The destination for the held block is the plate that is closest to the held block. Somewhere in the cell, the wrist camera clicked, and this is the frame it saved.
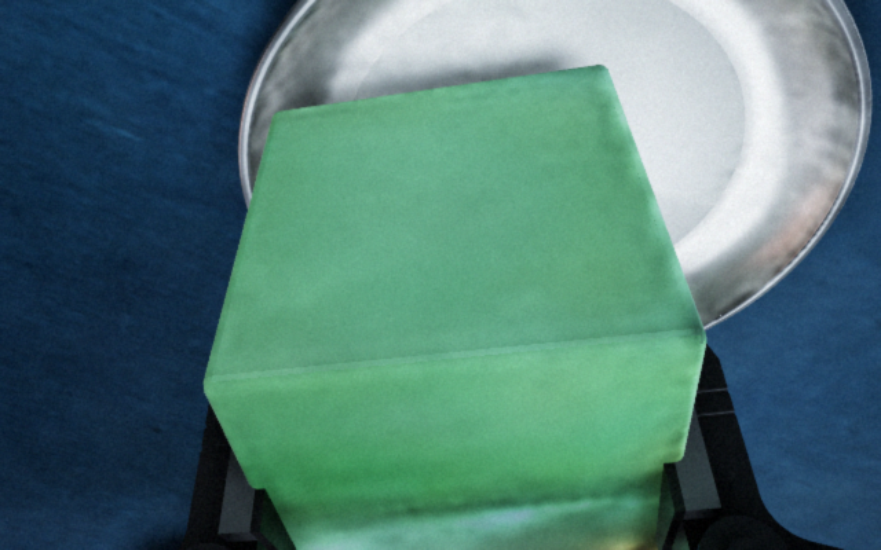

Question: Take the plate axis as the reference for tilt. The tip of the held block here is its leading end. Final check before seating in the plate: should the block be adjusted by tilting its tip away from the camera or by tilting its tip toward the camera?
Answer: It should be adjusted by tilting its tip 5° toward the camera.
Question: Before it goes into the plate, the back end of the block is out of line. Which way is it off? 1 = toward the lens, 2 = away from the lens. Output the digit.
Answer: 1
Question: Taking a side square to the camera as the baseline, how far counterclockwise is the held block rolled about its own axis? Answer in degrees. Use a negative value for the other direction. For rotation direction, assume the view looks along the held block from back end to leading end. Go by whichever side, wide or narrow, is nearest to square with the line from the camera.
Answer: 5
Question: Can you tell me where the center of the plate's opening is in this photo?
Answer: (545, 198)
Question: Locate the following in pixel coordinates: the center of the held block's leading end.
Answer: (452, 220)
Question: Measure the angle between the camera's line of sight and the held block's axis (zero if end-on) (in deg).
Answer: 39°
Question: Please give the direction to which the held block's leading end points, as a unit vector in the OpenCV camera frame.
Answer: [0.01, -0.68, 0.73]
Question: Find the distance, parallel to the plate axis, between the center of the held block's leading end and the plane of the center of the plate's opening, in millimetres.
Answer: 6.3 mm
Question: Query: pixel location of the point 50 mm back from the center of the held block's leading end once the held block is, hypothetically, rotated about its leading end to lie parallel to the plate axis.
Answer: (453, 411)
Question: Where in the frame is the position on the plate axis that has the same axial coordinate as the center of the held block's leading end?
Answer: (547, 217)
